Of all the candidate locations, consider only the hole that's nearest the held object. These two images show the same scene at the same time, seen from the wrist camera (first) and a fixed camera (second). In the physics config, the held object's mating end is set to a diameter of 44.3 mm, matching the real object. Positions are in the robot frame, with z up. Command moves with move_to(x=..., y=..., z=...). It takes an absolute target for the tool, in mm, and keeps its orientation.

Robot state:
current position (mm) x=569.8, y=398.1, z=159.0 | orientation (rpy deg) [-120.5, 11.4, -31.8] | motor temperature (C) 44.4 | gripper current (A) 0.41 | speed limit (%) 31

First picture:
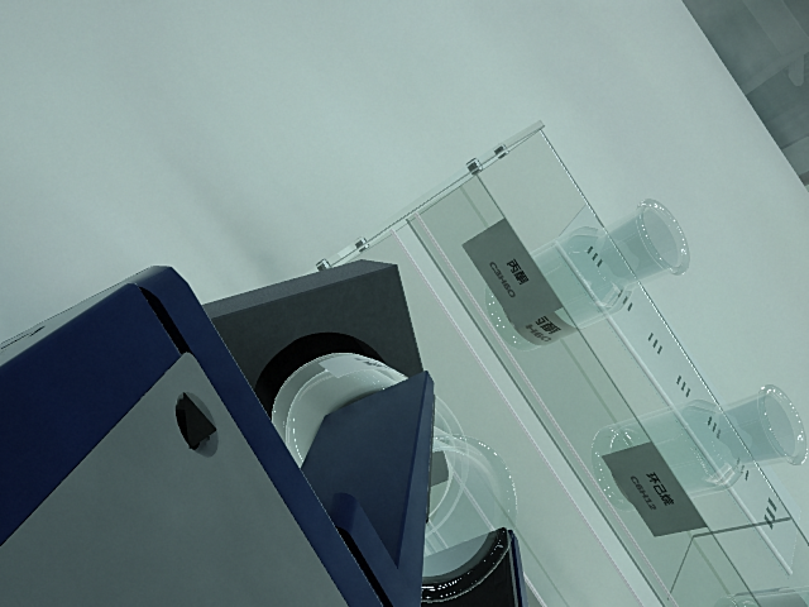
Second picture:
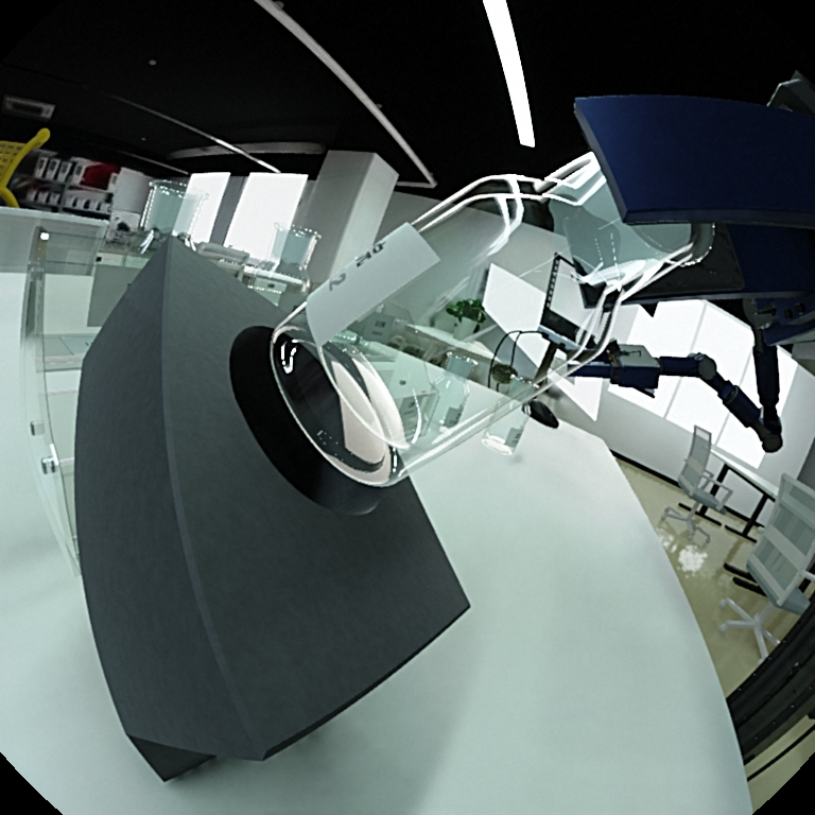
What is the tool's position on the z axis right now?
159.0
